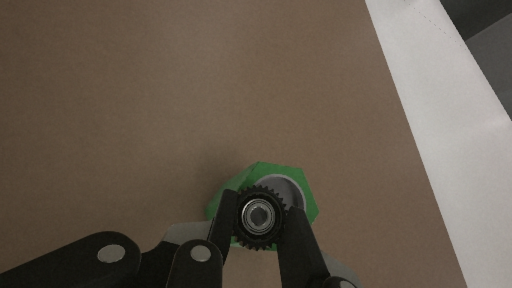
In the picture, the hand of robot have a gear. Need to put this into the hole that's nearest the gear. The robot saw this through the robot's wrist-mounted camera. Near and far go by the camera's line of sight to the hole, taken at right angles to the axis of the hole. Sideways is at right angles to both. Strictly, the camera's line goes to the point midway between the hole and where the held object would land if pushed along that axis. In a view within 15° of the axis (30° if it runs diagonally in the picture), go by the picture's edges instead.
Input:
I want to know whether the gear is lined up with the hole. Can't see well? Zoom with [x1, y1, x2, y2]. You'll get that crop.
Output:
[140, 88, 340, 288]
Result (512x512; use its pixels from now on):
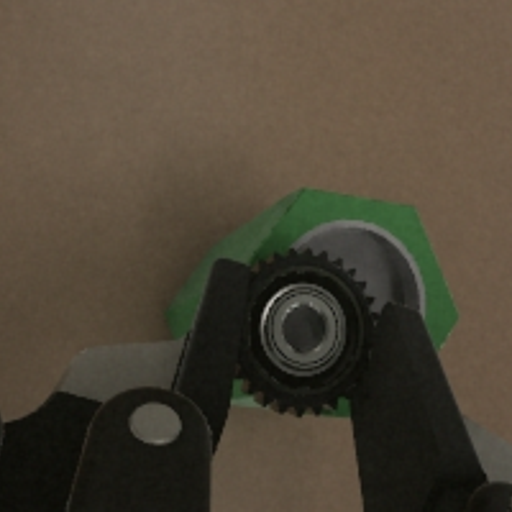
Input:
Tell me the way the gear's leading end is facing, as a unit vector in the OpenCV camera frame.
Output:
[-0.20, 0.35, 0.92]
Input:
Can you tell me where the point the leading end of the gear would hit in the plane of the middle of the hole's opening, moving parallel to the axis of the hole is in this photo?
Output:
[289, 329]
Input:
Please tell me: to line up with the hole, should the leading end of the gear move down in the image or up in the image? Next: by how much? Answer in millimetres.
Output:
9.1 mm up
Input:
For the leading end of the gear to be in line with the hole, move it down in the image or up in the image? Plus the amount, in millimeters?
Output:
9.1 mm up
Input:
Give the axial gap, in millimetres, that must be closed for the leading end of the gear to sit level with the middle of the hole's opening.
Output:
2.3 mm
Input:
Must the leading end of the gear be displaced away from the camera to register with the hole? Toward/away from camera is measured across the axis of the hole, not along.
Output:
Yes
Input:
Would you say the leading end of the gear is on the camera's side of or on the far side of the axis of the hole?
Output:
Camera's side
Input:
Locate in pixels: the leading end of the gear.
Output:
[292, 331]
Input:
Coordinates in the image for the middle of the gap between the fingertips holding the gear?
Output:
[300, 330]
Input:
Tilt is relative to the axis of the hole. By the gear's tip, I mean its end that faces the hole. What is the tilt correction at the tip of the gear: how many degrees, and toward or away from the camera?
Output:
6° toward the camera
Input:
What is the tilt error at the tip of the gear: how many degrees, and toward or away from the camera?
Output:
6° away from the camera
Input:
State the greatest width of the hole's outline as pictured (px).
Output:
156
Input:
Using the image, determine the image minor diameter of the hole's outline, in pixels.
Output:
142
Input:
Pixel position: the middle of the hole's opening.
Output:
[350, 302]
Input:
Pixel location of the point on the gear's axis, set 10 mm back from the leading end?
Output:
[302, 328]
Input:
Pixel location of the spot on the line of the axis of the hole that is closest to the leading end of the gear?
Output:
[354, 303]
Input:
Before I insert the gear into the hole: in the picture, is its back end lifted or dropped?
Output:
Lifted
